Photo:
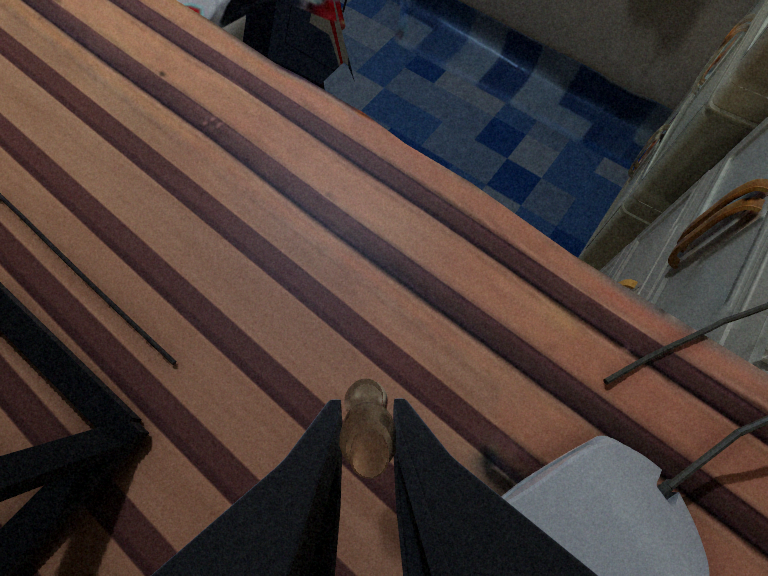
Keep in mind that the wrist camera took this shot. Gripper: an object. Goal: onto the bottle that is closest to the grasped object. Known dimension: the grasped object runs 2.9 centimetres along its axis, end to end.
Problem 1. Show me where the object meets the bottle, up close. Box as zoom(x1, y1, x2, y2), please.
zoom(290, 370, 490, 570)
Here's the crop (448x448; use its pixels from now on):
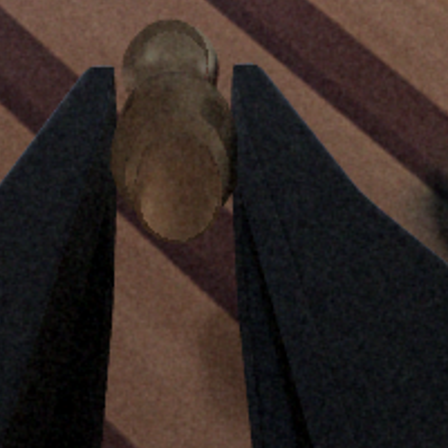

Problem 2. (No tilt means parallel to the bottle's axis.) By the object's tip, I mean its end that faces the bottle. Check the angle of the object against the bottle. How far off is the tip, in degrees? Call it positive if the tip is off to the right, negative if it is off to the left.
-2°

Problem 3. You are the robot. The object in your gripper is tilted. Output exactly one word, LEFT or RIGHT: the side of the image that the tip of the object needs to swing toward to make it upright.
RIGHT

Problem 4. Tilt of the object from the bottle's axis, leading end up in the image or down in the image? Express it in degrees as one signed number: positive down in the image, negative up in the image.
-16

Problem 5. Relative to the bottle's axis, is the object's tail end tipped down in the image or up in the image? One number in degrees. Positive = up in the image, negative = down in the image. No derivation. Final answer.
-16

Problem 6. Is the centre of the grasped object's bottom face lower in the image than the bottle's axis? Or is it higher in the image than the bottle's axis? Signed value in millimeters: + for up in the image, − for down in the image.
-9.8
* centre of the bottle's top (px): [168, 58]
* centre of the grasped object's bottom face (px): [175, 131]
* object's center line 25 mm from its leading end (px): [177, 188]
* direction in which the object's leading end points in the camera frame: [-0.04, 0.11, 0.99]
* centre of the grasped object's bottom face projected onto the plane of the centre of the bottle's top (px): [177, 136]
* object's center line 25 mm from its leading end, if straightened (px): [169, 111]
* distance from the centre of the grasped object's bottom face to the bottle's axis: 9.9 mm
